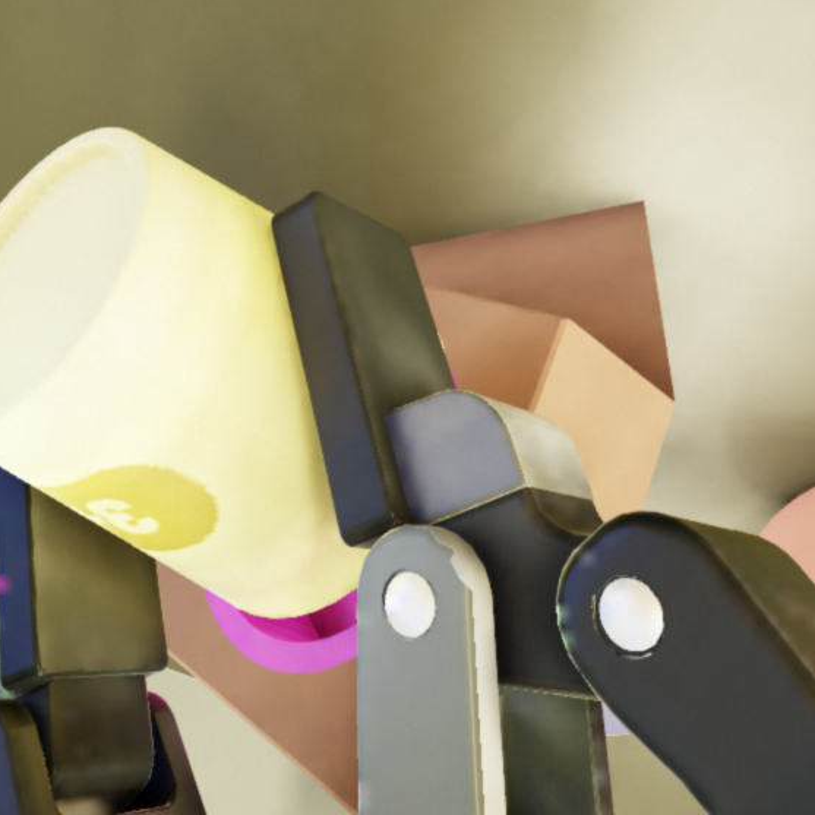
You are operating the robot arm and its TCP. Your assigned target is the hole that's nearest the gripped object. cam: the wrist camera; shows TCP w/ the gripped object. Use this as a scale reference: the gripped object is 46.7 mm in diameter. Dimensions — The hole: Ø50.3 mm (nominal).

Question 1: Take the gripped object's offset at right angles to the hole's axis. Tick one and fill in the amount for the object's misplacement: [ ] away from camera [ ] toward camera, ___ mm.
Toward camera, 23.3 mm

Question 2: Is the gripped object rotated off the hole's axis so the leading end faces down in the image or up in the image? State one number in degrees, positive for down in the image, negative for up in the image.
1
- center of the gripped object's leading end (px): (308, 431)
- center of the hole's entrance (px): (321, 475)
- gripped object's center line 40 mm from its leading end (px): (89, 302)
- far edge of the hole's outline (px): (238, 429)
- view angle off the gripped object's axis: 47 degrees
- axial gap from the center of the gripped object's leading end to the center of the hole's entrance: 28.3 mm
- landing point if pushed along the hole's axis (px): (430, 497)
